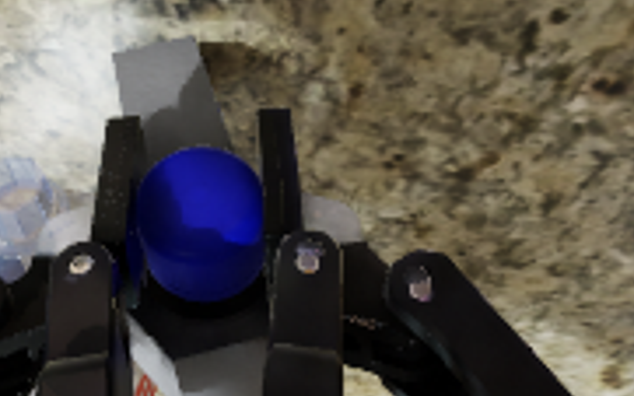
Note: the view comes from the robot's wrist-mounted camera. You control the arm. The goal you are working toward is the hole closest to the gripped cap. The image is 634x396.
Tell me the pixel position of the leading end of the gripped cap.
(206, 242)
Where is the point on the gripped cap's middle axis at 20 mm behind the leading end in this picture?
(198, 196)
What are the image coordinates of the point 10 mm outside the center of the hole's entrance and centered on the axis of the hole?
(203, 229)
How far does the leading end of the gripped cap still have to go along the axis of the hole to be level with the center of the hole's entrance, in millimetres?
1.9 mm
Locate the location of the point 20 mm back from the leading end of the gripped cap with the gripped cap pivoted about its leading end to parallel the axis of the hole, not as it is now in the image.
(198, 193)
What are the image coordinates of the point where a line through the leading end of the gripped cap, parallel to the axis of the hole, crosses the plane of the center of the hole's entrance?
(207, 246)
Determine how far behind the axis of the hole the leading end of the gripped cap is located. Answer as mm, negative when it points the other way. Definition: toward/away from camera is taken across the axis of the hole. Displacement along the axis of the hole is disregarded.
1.5
